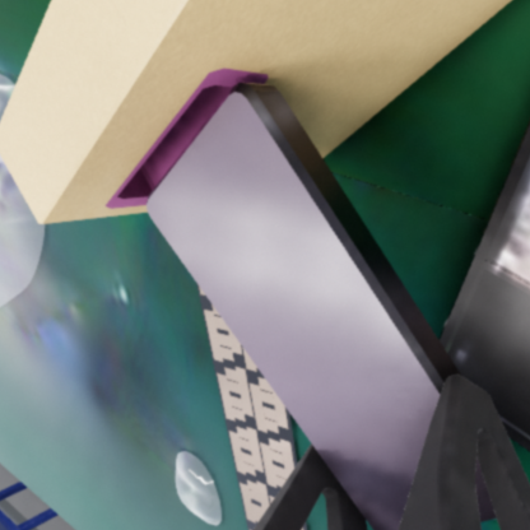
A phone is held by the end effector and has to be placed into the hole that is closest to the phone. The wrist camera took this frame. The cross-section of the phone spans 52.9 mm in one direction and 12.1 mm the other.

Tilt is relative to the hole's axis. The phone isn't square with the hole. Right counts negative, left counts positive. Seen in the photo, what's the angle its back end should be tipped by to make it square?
7.4°
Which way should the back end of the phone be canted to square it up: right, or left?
It should be canted left.
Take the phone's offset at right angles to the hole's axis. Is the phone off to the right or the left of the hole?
It's off to the right.
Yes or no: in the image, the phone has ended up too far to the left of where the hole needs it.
No
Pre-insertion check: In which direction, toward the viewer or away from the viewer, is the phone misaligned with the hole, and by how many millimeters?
Toward the viewer, 6.6 mm
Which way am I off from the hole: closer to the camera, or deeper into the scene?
Closer to the camera.
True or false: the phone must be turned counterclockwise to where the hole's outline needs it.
True
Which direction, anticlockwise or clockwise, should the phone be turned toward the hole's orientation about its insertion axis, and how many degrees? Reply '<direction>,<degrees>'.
anticlockwise,4.1
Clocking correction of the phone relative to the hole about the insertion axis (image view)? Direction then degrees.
CCW 4.1 deg
